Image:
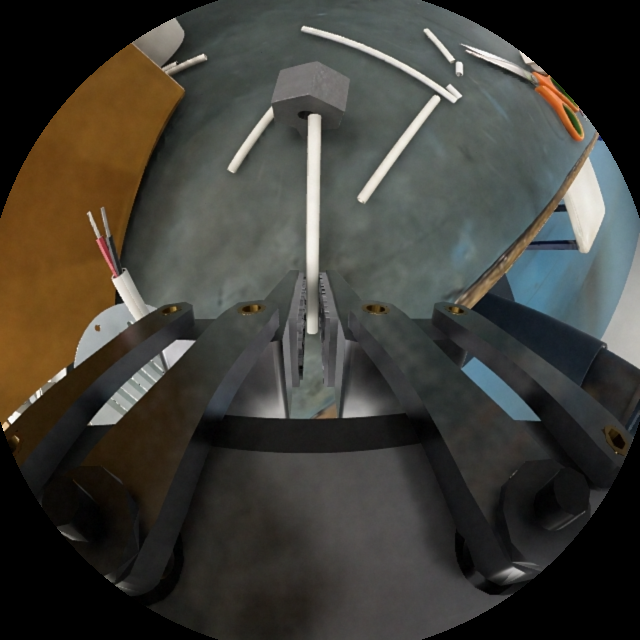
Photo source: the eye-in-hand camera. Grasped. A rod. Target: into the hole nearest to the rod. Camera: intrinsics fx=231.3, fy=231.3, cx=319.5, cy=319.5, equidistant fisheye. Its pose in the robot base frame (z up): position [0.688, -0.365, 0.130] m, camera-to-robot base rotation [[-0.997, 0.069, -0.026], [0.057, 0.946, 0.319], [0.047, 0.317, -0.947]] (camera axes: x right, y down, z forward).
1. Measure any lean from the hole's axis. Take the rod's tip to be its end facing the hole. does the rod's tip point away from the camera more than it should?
no
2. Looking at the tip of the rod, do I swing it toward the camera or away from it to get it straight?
Away
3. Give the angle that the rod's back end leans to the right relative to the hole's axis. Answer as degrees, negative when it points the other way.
7.8
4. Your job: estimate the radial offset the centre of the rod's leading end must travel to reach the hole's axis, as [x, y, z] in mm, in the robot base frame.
[3.5, -0.7, -3.1]
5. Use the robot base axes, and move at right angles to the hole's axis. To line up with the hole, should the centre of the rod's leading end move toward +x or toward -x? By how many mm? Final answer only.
3.5 mm +x
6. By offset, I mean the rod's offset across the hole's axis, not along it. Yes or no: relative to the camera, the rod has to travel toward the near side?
No
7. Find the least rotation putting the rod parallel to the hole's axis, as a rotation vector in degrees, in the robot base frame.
[7, -1, -7]
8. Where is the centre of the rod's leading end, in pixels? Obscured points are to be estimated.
(314, 116)
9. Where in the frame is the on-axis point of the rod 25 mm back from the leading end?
(313, 168)
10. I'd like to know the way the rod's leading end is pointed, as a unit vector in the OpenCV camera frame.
[0.02, -0.90, -0.43]
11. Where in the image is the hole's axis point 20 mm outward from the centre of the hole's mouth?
(299, 152)
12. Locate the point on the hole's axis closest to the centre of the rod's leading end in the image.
(306, 118)
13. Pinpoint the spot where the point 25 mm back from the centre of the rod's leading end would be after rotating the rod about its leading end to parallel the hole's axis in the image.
(306, 165)
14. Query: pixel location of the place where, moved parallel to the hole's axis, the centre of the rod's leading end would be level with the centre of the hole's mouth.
(315, 112)
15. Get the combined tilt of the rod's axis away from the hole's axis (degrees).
10.2
